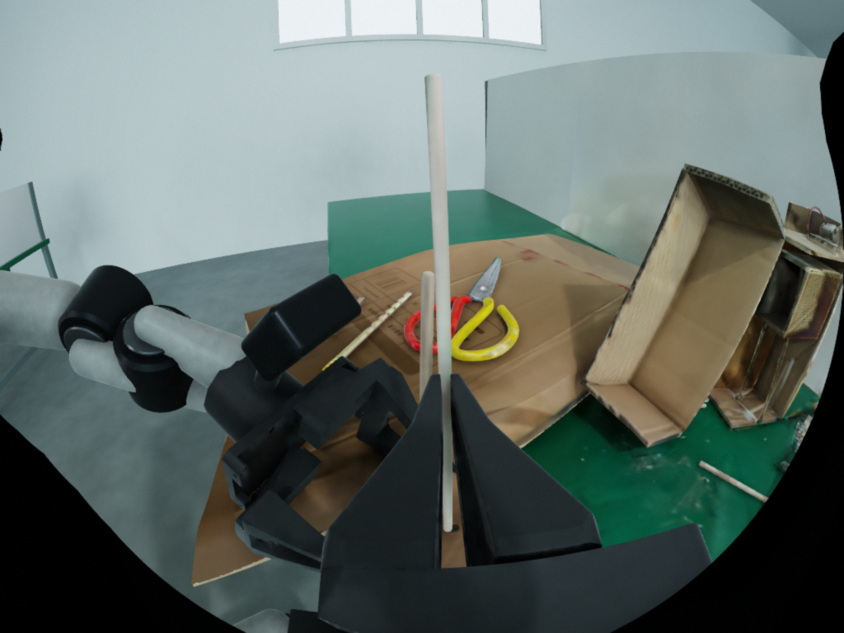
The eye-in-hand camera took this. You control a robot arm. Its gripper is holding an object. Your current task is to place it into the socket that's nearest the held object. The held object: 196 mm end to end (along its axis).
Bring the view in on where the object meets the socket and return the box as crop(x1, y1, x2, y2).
crop(410, 460, 510, 560)
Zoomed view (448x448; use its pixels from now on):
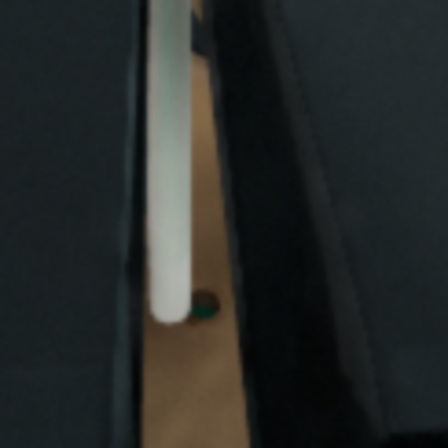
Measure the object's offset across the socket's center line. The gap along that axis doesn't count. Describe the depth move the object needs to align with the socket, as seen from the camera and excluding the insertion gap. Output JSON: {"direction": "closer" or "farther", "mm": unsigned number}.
{"direction": "farther", "mm": 2.1}
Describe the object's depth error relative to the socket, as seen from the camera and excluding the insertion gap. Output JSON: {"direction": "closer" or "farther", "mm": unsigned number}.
{"direction": "closer", "mm": 2.1}
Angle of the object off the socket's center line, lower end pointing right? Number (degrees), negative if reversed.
1
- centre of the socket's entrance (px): x=201, y=305
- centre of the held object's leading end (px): x=170, y=308
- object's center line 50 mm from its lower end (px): x=167, y=54
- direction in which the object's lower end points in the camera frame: [0.05, 0.88, 0.48]
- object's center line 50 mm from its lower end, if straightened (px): x=177, y=55
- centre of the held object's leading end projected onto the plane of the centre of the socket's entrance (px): x=169, y=319
